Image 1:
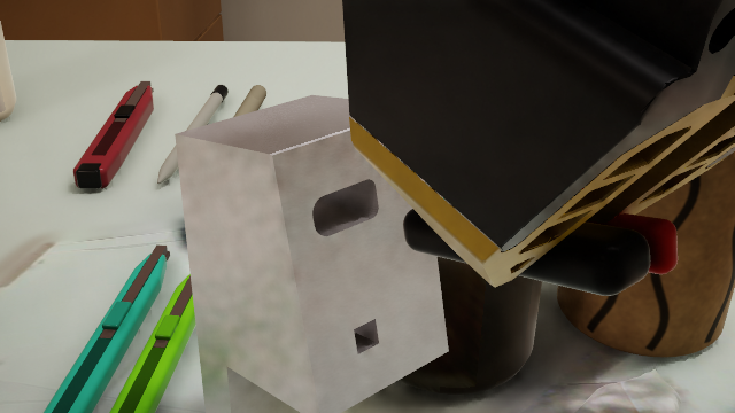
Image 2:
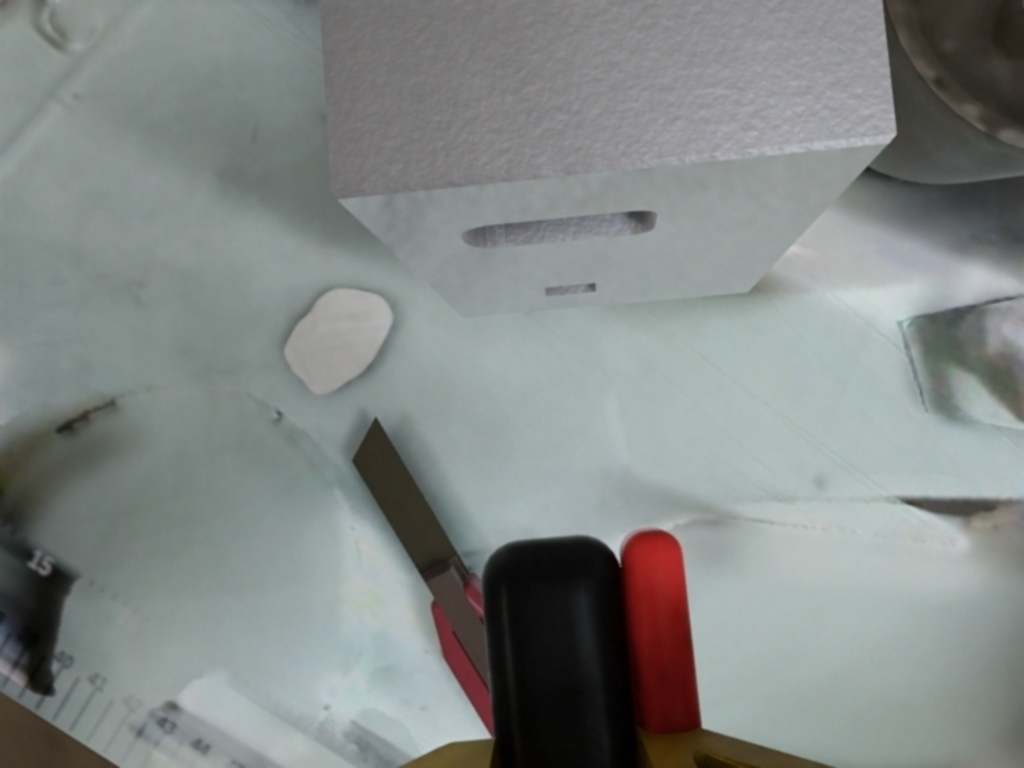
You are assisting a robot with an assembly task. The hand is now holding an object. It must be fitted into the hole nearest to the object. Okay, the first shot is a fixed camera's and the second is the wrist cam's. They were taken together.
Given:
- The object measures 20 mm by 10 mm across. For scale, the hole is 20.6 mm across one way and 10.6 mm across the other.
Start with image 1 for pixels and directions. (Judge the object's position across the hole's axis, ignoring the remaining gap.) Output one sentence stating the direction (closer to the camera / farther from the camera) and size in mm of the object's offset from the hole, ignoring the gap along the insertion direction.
The object is 2 mm closer to the camera.
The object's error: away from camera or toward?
Toward the camera.
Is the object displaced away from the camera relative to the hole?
No
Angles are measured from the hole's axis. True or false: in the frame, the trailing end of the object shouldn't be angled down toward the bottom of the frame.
False
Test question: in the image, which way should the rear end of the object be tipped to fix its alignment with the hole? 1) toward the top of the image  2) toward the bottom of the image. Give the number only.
2
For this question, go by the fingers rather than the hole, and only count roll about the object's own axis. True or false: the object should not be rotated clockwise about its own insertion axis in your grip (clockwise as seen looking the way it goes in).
False
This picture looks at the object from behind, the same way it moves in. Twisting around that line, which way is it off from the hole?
Clockwise.
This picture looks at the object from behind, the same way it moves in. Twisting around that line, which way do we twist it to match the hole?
Counterclockwise.
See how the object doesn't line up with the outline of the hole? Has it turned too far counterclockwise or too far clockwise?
clockwise
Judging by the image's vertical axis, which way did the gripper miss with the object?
Up
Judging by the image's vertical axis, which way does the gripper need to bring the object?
Down
